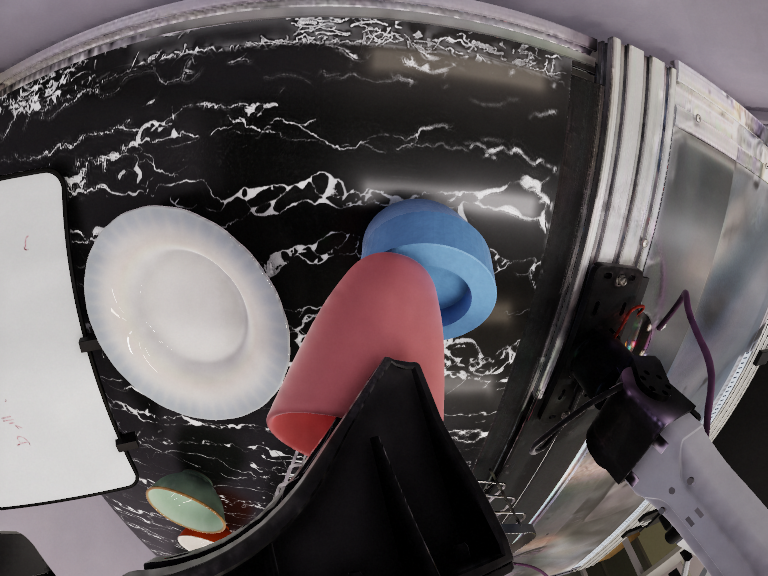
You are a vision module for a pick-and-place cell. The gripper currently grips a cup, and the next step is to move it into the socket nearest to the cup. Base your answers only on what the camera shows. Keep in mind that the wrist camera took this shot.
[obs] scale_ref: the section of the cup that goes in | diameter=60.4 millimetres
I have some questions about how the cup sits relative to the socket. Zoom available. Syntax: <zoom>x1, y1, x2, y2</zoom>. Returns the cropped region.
<zoom>250, 160, 560, 470</zoom>
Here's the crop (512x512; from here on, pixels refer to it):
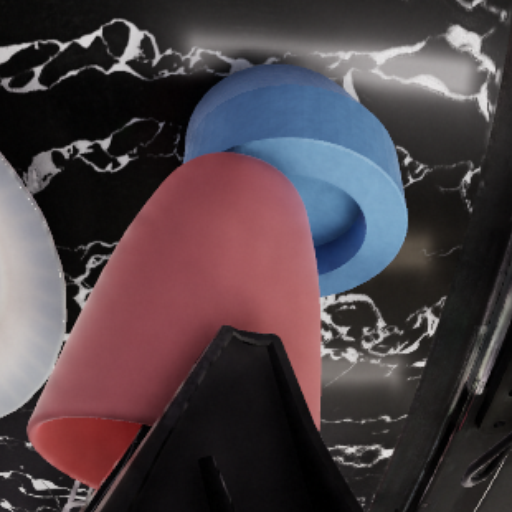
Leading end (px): (234, 202)
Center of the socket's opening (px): (289, 232)
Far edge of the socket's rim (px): (283, 278)
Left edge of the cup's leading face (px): (168, 194)
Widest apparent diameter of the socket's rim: 154 px
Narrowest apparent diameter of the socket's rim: 104 px
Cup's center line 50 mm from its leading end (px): (208, 311)
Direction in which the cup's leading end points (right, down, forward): [0.18, -0.70, 0.69]
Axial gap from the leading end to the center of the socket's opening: 1.9 mm
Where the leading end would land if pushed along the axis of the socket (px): (234, 199)
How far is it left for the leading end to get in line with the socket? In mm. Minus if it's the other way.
-22.0
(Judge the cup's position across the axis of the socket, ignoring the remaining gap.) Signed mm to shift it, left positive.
-22.0 mm
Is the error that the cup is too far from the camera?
No
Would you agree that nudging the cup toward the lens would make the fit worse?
Yes
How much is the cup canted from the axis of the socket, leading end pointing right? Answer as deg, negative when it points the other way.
5
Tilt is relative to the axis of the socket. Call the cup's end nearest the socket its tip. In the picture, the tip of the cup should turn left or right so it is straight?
left
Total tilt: 5°
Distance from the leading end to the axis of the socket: 27.3 mm
